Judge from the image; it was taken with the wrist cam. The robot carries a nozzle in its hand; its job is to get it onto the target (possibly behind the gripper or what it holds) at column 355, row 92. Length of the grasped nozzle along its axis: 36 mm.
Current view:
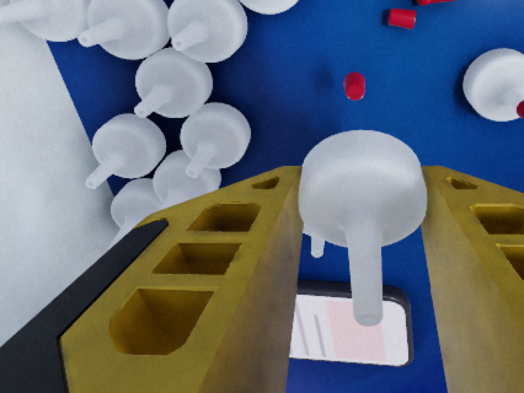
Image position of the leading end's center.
(360, 176)

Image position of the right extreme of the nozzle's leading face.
(421, 174)

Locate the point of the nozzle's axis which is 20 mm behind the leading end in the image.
(364, 242)

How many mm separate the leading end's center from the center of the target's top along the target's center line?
39 mm

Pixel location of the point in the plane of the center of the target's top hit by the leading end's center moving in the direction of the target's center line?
(356, 112)

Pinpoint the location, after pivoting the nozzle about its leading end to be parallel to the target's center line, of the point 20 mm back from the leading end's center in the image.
(364, 232)

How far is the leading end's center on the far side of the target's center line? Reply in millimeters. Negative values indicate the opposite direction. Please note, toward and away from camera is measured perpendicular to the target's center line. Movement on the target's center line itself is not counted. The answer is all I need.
8

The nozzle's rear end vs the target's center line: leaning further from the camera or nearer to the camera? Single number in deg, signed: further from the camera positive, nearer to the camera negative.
9.0

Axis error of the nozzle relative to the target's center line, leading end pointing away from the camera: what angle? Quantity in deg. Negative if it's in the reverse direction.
-9.0
